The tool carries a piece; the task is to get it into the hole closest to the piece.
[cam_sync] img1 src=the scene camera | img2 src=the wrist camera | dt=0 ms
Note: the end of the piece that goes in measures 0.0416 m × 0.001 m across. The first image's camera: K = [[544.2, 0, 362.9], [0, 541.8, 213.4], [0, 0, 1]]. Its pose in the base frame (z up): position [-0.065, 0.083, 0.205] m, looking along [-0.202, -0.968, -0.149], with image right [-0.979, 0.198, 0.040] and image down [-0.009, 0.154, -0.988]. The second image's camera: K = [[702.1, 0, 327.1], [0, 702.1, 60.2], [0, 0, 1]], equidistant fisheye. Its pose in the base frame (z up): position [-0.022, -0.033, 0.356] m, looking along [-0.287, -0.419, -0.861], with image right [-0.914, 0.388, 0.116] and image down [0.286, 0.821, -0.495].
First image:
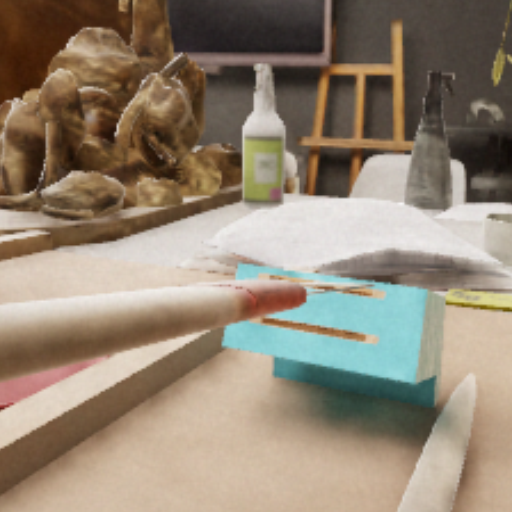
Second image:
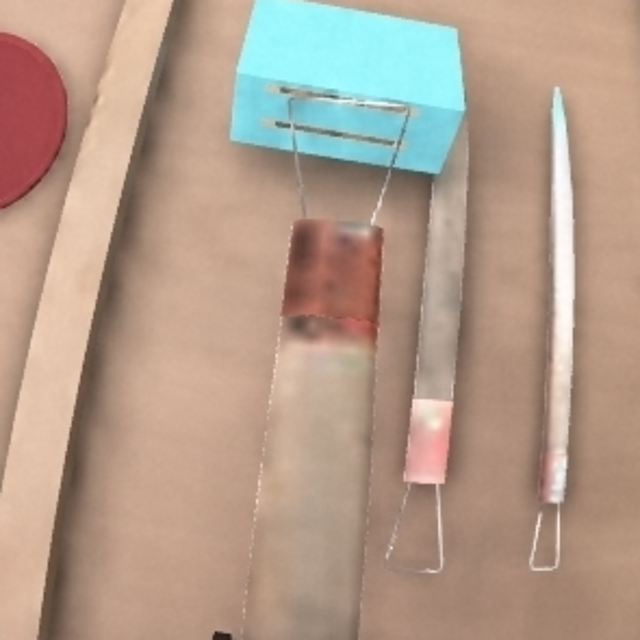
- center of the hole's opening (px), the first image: (319, 285)
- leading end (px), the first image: (324, 284)
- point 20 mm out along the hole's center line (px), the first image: (298, 280)
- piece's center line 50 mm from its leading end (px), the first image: (263, 295)
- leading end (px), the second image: (349, 100)
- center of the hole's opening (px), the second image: (343, 100)
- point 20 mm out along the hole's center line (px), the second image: (339, 142)
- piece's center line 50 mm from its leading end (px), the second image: (338, 231)
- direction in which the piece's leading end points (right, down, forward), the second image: [0.09, -0.75, 0.66]
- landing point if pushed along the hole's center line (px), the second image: (349, 99)
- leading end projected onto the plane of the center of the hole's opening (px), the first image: (324, 284)

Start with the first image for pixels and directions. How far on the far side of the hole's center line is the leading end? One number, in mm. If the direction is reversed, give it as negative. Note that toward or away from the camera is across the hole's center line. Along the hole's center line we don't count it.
-2

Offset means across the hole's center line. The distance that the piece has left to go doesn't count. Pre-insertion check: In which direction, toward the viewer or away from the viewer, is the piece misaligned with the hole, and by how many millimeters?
Toward the viewer, 2 mm

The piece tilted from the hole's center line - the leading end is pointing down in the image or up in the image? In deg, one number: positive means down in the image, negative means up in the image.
-9

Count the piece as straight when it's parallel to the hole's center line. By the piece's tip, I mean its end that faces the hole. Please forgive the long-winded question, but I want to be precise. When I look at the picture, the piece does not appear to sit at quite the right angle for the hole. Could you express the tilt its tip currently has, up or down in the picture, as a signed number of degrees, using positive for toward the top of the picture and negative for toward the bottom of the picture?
+9°

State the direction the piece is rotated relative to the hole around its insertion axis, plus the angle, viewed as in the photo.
counterclockwise, 7°

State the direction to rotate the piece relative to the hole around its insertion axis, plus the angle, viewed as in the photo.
clockwise, 7°
